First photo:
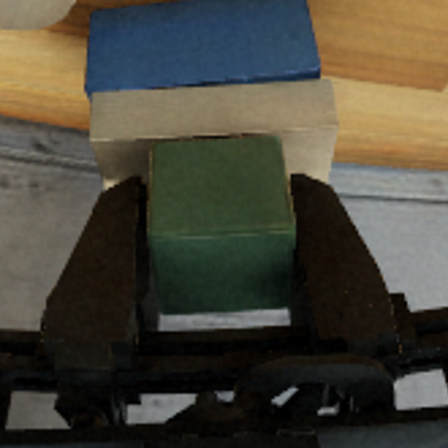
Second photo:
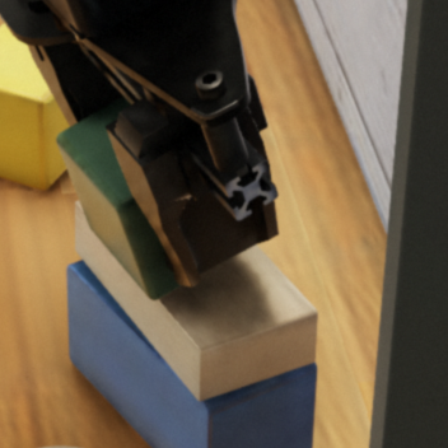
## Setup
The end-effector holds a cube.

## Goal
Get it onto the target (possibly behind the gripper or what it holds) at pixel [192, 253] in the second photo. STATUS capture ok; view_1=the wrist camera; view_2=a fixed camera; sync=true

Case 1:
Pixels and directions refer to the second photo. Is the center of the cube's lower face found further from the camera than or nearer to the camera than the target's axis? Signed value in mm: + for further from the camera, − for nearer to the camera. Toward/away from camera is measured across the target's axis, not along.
-2

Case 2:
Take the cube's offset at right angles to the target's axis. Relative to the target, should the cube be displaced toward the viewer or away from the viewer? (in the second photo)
Away from the viewer

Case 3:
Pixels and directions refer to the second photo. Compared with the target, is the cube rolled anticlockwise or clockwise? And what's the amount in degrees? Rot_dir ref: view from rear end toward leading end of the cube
0.3 degrees anticlockwise

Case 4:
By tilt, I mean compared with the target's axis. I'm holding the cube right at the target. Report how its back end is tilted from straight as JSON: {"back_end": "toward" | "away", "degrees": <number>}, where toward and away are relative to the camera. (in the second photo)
{"back_end": "toward", "degrees": 9.1}

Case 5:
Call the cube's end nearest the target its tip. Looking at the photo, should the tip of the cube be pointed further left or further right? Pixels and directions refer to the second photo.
It should be pointed further left.

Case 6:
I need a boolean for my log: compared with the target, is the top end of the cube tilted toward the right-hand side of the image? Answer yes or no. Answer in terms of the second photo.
no

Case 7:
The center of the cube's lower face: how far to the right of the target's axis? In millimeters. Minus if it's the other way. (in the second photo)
-3

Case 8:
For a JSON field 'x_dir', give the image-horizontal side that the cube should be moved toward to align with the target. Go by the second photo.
right

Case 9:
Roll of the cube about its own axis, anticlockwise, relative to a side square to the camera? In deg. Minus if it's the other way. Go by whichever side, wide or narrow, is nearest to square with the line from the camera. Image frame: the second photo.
15.3
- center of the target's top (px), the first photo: [216, 165]
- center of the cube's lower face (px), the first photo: [218, 181]
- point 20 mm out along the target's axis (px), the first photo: [220, 236]
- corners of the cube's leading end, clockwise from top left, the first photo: [150, 139], [281, 131], [279, 218], [161, 225]
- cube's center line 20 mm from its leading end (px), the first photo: [221, 241]
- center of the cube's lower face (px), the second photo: [177, 233]
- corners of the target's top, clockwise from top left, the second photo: [73, 199], [185, 166], [319, 310], [200, 350]
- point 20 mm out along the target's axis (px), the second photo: [194, 180]
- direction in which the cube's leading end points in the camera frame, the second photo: [0.26, 0.68, 0.68]
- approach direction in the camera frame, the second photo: [-0.01, 0.81, 0.59]
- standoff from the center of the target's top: 7 mm
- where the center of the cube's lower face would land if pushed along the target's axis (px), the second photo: [176, 257]
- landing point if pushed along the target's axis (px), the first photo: [216, 158]
